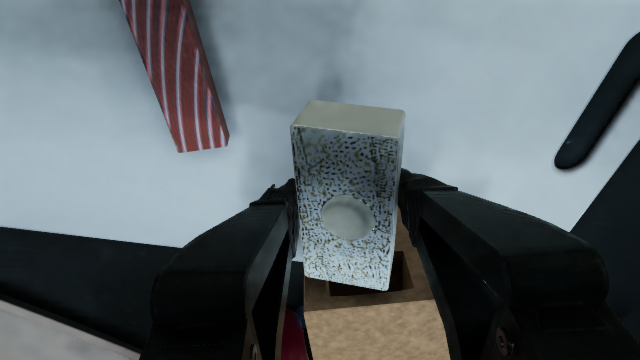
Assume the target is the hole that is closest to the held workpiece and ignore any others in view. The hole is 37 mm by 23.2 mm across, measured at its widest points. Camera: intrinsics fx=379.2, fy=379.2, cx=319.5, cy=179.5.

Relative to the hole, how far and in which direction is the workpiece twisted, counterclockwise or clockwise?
It's twisted 17.0° clockwise.
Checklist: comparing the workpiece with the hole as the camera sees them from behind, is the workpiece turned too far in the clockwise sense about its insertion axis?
Yes
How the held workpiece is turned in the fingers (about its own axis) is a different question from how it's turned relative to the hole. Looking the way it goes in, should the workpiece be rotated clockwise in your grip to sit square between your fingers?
No
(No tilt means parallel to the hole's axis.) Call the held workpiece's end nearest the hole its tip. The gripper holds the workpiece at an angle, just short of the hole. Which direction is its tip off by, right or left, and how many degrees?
Left, 3.6 degrees
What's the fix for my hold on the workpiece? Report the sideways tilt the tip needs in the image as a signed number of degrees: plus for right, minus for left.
3.6°
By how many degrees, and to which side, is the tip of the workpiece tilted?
3.6° to the left
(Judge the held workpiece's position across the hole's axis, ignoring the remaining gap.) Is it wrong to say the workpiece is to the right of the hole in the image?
Yes
